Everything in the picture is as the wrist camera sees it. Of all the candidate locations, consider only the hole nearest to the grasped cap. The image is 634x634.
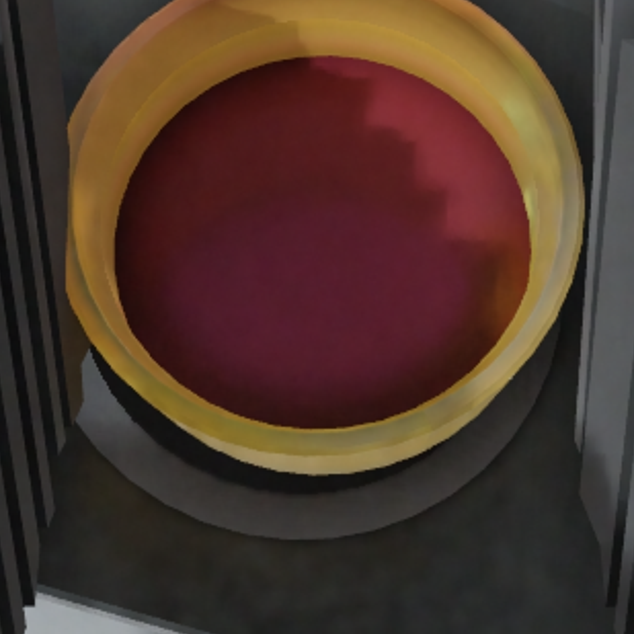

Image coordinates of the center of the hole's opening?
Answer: (301, 273)
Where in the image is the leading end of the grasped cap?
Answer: (323, 263)
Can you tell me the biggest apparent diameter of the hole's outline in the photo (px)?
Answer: 445
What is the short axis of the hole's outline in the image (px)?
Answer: 425
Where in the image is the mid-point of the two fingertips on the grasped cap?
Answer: (324, 140)
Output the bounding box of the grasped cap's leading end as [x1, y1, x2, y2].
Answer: [103, 63, 543, 478]
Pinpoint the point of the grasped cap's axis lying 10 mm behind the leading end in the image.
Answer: (317, 195)
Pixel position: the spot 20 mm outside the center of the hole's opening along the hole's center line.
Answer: (324, 167)
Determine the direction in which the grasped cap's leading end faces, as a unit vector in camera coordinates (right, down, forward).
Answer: [0.01, 0.27, 0.96]
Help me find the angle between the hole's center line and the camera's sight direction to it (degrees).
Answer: 16
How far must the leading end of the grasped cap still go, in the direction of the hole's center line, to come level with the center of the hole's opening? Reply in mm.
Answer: 10 mm
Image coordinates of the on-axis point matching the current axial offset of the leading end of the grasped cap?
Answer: (311, 227)
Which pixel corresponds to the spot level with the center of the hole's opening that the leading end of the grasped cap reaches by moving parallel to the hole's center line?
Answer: (312, 306)
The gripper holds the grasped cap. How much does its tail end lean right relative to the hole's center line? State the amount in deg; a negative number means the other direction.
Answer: -7
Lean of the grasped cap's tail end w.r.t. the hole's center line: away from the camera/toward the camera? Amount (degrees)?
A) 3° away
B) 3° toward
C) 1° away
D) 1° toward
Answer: A
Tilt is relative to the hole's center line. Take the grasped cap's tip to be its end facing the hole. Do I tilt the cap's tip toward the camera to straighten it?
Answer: No.
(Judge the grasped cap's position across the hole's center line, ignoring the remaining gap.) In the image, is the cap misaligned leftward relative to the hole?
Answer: No
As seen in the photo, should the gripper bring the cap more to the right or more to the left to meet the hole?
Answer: It should bring it more to the left.
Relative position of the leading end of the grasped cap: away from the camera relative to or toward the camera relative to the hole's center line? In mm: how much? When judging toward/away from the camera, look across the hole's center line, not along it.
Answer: 2 mm toward
